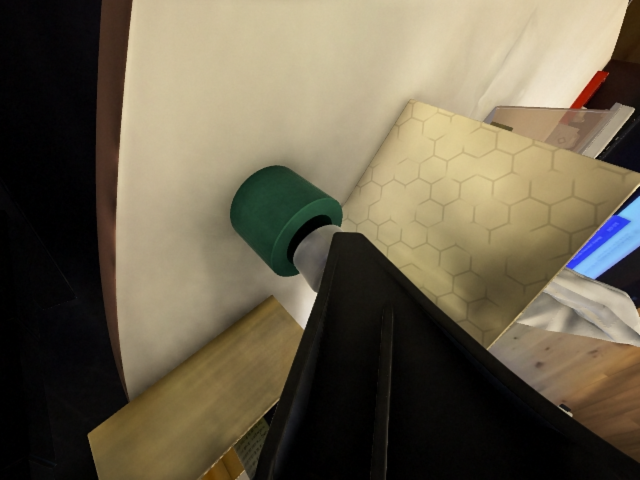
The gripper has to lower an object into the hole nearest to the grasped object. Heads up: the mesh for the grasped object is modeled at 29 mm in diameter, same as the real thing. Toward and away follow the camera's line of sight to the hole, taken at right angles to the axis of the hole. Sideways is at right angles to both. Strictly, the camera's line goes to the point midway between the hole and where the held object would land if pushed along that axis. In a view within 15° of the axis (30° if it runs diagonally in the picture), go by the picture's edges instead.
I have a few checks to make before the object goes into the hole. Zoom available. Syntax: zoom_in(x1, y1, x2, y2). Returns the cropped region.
zoom_in(260, 190, 360, 290)
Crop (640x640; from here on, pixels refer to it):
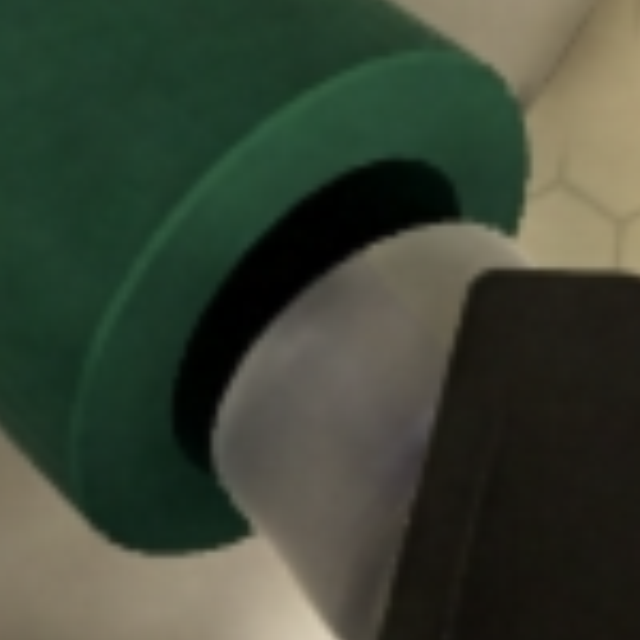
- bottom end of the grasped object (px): (373, 369)
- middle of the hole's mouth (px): (324, 323)
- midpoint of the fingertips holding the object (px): (596, 378)
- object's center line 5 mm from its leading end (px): (410, 412)
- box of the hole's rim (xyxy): [171, 158, 460, 476]
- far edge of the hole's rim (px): (389, 378)
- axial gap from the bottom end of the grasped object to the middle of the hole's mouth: 5 mm
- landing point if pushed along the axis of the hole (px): (331, 334)

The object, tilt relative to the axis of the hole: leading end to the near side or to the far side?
far side

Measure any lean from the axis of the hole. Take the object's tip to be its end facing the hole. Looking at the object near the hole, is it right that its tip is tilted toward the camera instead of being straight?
No

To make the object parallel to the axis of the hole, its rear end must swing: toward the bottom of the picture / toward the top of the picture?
up

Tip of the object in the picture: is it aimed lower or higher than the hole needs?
higher

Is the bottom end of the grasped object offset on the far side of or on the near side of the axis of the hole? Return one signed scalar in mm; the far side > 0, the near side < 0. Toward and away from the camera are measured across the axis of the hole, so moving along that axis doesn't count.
2
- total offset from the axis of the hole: 2 mm
